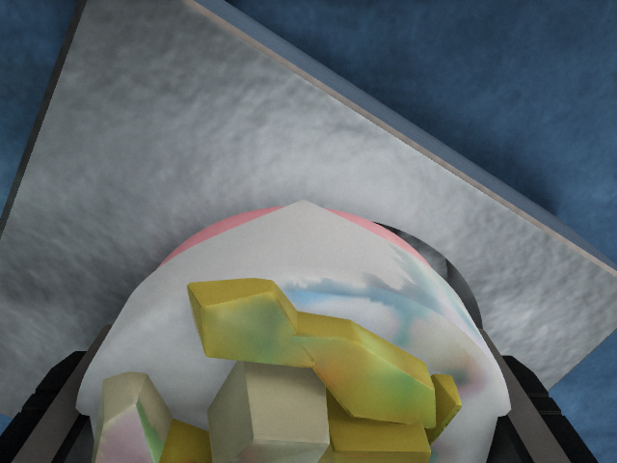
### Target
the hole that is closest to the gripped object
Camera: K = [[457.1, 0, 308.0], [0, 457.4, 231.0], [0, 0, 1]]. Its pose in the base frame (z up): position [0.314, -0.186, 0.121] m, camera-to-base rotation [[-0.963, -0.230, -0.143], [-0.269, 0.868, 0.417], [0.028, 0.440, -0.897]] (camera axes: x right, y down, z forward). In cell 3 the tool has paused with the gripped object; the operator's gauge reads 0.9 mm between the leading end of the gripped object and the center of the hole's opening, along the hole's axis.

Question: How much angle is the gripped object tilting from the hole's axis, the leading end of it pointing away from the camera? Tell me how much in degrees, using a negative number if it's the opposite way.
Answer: 0.6
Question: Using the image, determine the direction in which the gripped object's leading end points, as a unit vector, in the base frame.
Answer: [-0.01, 0.01, -1.00]
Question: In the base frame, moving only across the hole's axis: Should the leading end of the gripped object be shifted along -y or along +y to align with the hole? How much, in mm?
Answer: 3.4 mm +y
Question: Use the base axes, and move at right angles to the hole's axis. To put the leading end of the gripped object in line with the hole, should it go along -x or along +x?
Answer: -x
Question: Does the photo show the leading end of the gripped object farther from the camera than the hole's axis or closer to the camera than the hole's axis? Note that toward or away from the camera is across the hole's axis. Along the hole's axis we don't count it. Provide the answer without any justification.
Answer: Closer
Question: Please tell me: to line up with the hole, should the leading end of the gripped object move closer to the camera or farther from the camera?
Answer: Farther
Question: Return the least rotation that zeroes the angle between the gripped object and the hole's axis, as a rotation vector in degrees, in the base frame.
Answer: [-1, 0, 0]
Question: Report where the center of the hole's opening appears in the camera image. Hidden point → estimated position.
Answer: (323, 361)
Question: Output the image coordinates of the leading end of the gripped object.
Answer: (295, 346)
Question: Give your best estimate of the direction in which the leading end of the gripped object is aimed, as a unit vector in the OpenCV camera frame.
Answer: [-0.02, -0.43, 0.90]
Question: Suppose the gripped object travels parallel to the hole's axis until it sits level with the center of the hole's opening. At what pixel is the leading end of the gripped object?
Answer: (295, 343)
